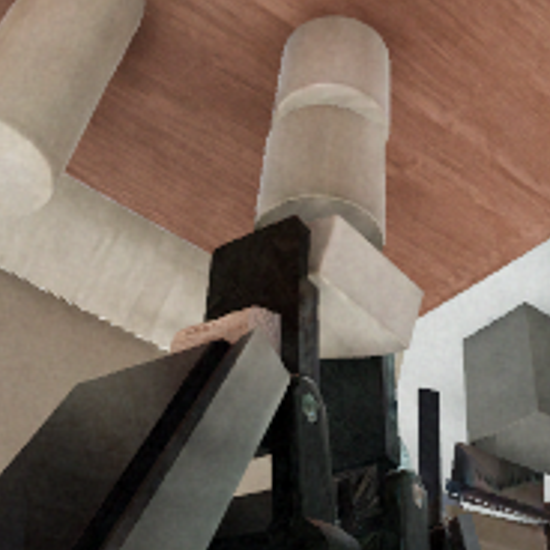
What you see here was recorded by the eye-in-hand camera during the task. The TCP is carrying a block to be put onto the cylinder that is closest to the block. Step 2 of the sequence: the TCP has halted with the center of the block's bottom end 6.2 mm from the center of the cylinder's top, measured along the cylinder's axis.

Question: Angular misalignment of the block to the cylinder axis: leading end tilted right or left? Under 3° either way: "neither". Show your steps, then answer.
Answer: Leading end at (331, 267)
10 mm back along its center line: (319, 306)
If it were straight, that would be at (329, 305)
The difference has a component of 9.9 px left
At about 4.84 px/mm, that's 9.9 / 4.84 = 2.0 mm
Its rear end leans asin(2.0 / 10) = 12° that way, so its leading end points right
So: Right
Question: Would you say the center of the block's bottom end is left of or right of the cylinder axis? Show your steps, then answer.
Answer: Leading end at (331, 267), cylinder at (318, 242)
Gap along the axis ≈ 6.2 mm
Pushed straight on, it lands at (333, 245)
Its miss has a component of 14.9 px right
Scale that way ≈ 4.57 px/mm
Offset = 14.9 / 4.57 = 3.3 mm
So: Right
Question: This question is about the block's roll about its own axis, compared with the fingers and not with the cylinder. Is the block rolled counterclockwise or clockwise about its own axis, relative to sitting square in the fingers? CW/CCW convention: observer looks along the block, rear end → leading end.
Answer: Counterclockwise
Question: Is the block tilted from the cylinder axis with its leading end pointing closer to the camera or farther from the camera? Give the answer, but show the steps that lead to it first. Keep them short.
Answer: If it were straight, the block would be seen about 52° from end-on
It's seen about 60° from end-on
Its rear end leans 60 - 52 = 8° farther from the camera, so its leading end points closer to the camera
So: Closer
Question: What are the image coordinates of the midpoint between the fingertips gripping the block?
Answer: (306, 285)
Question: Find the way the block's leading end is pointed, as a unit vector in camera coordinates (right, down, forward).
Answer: [0.29, -0.75, 0.60]
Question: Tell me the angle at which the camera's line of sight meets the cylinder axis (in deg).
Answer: 50°
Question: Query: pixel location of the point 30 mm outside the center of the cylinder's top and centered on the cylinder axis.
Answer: (309, 359)
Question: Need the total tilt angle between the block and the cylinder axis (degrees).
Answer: 14°
